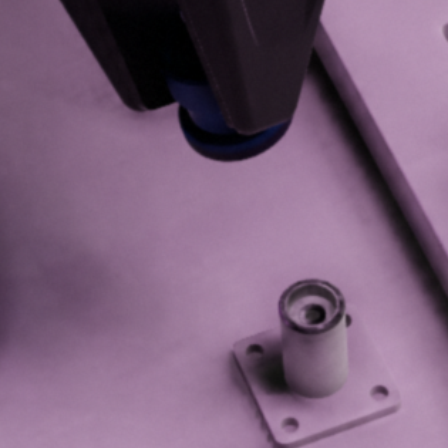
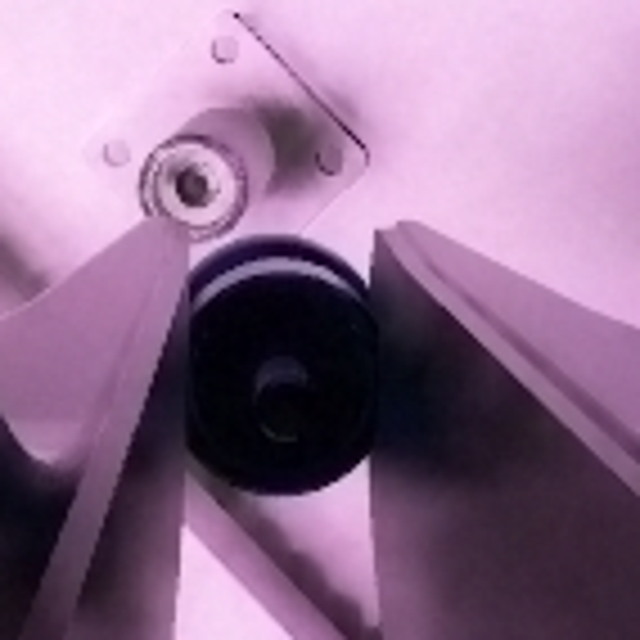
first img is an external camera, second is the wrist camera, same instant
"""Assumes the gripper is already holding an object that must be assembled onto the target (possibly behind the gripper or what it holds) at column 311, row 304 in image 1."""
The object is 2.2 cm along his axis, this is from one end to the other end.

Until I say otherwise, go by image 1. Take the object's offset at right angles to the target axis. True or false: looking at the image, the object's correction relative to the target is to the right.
True
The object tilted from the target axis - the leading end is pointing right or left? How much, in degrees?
11 degrees right
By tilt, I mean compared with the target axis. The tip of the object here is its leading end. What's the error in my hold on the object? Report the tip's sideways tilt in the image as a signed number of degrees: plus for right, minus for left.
11°
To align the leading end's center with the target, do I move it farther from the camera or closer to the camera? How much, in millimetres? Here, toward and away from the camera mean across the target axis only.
8 mm closer
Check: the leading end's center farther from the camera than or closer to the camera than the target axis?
farther
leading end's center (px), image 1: (239, 118)
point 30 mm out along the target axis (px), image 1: (301, 155)
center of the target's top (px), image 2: (191, 190)
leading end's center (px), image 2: (272, 342)
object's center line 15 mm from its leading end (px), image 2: (282, 386)
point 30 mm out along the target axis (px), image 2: (108, 278)
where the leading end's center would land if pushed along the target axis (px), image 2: (322, 250)
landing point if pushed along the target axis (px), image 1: (252, 256)
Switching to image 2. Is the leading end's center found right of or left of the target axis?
right
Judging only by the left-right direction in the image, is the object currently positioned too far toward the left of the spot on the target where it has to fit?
No
